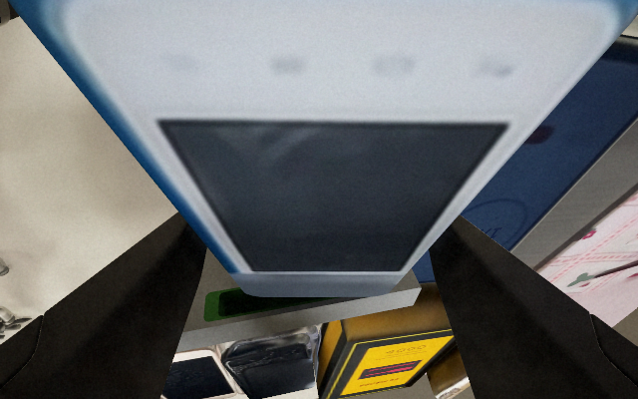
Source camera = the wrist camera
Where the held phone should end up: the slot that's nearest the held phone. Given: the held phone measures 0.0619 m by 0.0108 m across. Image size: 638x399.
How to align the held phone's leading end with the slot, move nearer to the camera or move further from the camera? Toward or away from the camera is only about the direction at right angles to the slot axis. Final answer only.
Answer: further
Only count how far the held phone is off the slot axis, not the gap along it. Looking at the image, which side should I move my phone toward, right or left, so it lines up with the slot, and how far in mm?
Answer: Left, 13.0 mm
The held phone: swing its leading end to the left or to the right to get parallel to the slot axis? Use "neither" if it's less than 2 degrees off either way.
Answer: neither
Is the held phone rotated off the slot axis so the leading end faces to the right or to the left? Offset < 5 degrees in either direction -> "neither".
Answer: neither
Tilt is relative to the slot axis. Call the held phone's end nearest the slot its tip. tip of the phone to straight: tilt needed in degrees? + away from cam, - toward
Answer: -15°
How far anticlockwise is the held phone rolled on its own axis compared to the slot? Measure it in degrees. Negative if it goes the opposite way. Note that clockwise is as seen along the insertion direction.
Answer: -11
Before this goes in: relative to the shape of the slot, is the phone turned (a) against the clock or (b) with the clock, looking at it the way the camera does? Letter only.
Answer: b
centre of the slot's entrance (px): [288, 292]
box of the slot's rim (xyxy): [218, 270, 357, 317]
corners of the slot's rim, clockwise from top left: [219, 292], [350, 270], [357, 291], [218, 317]
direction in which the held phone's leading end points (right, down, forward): [-0.02, 0.53, 0.85]
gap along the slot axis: 6.8 mm
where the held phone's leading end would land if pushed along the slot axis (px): [316, 293]
